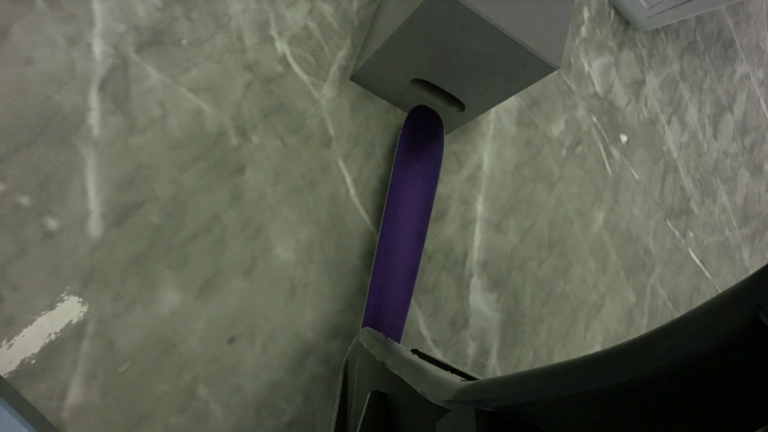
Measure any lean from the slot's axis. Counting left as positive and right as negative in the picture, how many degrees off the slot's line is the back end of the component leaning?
-4.0°
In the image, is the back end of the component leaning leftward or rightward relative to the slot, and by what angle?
Rightward, 4.0°
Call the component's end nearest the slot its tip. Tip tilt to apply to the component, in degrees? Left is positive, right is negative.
-4.0°
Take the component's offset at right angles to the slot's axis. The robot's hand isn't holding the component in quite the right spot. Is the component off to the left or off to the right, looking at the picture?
It's off to the left.
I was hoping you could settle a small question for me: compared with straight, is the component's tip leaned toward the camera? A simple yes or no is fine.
No
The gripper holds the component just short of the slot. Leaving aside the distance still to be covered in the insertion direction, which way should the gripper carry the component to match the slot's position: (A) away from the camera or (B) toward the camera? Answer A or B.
B
